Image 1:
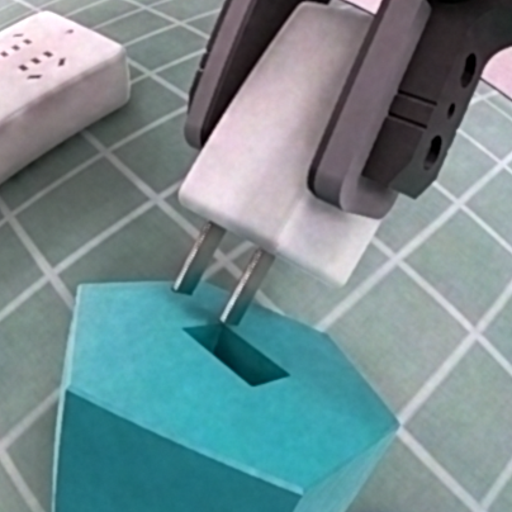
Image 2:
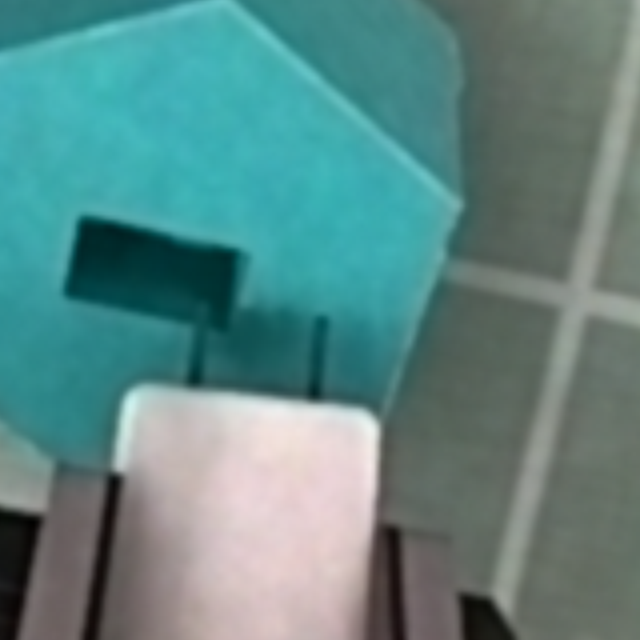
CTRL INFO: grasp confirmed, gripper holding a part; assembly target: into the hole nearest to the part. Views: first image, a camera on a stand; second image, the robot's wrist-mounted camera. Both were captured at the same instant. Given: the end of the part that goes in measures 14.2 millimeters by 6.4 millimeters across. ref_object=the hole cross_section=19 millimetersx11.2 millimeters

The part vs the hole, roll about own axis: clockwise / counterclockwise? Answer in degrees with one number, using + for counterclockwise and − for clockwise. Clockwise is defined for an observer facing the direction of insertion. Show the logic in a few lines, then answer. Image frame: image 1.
Across its leading end, its midline runs from (178, 291) to (230, 326)
Matched to the hole, that would run from (181, 292) to (227, 325)
So it's rolled about 8° counterclockwise
=> 8
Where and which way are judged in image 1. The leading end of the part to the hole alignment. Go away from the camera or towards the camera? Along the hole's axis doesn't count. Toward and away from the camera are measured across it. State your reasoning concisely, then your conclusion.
Image 1: leading end at (203, 308), hole at (235, 351)
Image 2: leading end at (261, 325), hole at (156, 274)
Let g be the gap along the axis, d the offset away from image 1's camera, and s the offset to the right in image 1
s ≈ -8.4 mm
In image 1 it looks 5.7 mm out along the axis: 0.9 g + 0.44 d + 0.03 s = 5.7
In image 2 it looks 12.1 mm across the axis (right is positive): 0.57 d - 0.82 s = 12.1
Solving: g = 2.1 mm, d = 9.1 mm
=> Towards
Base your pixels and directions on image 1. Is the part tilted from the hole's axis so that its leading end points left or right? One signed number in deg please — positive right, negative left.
-8
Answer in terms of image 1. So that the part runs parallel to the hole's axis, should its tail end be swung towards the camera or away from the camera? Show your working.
If it were straight, the part would be seen about 68° from end-on
It's seen about 80° from end-on
Its tail end leans 80 - 68 = 12° away from the camera, so its leading end points towards the camera
=> Towards
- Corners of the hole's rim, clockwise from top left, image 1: (180, 327), (222, 323), (291, 375), (252, 387)
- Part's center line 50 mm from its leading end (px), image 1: (329, 90)
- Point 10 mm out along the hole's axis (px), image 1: (254, 302)
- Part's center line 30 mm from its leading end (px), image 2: (234, 557)
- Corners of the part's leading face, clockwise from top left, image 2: (197, 298), (329, 313), (323, 351), (194, 336)
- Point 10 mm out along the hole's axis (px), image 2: (147, 329)
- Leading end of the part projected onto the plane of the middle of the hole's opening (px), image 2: (262, 313)
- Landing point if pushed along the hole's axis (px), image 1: (200, 317)
